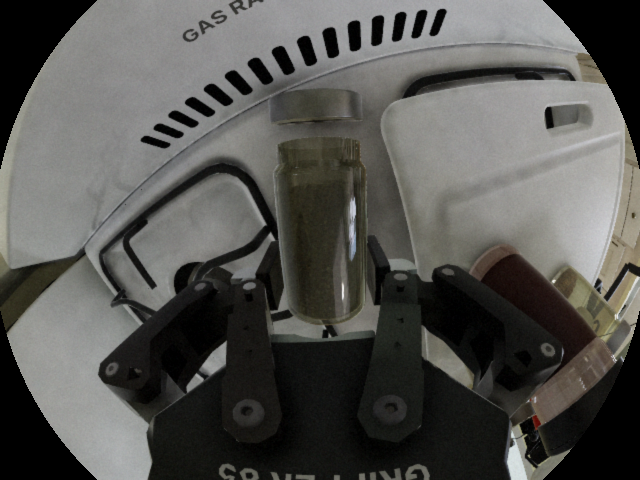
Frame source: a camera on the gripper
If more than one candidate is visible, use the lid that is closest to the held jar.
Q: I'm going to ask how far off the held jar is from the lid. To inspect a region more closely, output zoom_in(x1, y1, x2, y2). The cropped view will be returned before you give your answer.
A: zoom_in(140, 30, 440, 330)
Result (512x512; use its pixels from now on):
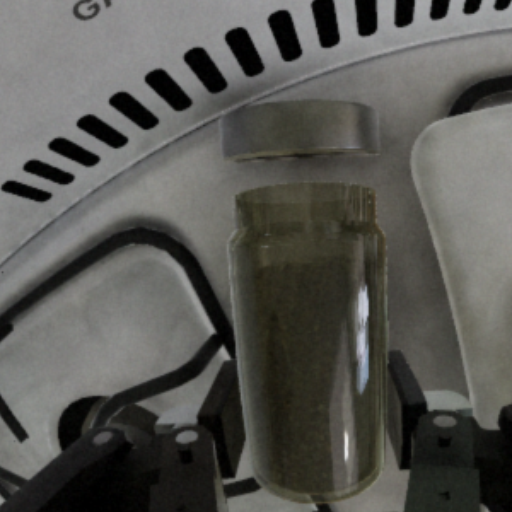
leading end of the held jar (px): (303, 193)
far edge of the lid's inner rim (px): (300, 158)
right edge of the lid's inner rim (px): (371, 154)
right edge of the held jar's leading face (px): (374, 191)
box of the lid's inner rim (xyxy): [229, 151, 372, 162]
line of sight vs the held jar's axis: 81°
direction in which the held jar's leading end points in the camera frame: [-0.05, -0.96, -0.27]
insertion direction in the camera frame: [-0.05, -0.88, -0.47]
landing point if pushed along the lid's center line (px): (301, 155)
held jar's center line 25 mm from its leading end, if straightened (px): (308, 276)
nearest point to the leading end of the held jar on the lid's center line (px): (302, 193)
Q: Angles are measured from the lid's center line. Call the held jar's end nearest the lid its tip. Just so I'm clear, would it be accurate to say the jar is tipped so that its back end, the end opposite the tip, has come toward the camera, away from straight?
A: Yes
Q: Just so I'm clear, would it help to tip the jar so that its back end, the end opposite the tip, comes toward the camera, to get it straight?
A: No
